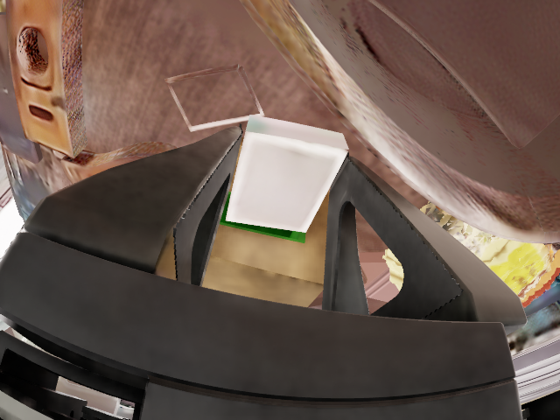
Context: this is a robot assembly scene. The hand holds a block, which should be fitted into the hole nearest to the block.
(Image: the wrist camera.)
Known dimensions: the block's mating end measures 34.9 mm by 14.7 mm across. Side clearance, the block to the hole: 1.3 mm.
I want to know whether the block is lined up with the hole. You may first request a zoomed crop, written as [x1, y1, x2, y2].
[170, 90, 360, 280]
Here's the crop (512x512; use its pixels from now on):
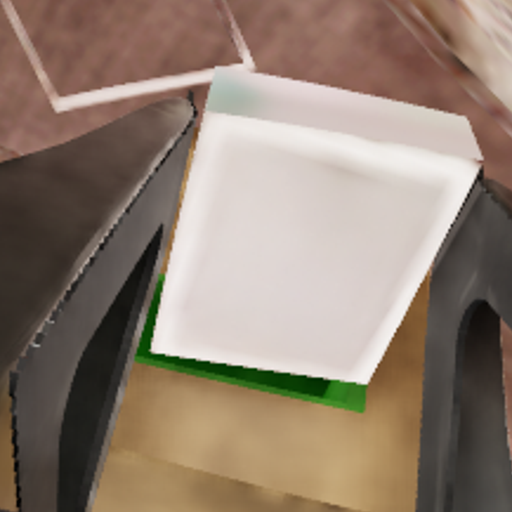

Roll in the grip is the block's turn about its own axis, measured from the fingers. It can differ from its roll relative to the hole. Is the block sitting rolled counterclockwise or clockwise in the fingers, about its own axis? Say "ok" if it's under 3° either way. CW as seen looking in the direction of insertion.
ok

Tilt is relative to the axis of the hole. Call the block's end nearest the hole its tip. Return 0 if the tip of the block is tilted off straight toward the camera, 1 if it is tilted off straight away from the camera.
0

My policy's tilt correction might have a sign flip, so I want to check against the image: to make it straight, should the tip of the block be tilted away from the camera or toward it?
The tip should be tilted away from the camera.

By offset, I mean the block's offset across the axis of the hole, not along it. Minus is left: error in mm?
3.3 mm

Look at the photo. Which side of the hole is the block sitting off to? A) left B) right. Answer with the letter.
B

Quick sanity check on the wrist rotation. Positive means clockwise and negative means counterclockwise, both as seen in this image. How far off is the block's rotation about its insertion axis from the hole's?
-6.3°

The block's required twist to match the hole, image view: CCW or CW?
CW

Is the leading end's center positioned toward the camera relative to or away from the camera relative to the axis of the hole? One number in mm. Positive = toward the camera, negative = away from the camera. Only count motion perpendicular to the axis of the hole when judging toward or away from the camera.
0.1

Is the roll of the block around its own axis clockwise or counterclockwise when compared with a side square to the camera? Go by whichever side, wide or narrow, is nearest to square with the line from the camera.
Counterclockwise

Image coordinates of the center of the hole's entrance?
(240, 342)

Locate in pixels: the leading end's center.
(262, 341)

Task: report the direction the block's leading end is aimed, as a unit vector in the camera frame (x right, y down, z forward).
[-0.27, 0.68, 0.68]

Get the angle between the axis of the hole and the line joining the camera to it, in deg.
40.9°

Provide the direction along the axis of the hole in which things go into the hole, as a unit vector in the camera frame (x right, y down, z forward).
[-0.25, 0.64, 0.72]

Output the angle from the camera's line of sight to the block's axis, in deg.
45.1°

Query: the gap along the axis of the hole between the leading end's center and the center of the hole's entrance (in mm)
2.0 mm

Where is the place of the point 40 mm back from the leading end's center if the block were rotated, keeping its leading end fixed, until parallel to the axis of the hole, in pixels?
(333, 142)

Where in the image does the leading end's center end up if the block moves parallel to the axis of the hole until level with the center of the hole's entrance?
(259, 349)
